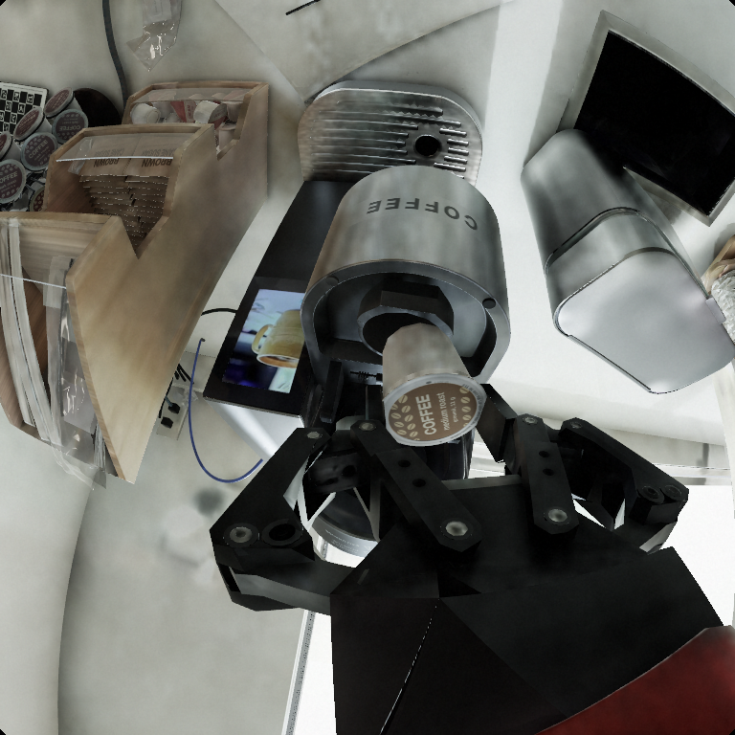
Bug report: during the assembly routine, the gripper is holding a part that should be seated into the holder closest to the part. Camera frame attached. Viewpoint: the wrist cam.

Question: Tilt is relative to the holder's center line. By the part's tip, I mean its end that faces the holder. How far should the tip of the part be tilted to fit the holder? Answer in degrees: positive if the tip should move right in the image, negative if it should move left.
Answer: +13.7°
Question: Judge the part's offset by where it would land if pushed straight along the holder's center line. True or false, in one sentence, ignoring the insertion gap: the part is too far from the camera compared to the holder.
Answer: False, it is not too far from the camera.
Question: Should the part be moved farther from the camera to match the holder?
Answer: Yes
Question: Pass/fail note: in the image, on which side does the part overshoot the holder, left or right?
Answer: Right
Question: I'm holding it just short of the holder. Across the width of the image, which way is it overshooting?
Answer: To the right.
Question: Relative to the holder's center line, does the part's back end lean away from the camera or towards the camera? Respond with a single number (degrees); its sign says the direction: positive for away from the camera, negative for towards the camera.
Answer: -16.4
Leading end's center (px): (416, 349)
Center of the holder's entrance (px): (403, 337)
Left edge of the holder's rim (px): (362, 332)
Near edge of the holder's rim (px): (405, 311)
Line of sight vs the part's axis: 42.7°
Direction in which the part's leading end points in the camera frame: [-0.07, -0.69, 0.72]
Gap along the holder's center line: 9.2 mm
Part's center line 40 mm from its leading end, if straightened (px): (408, 419)
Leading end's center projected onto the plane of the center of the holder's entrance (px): (418, 335)
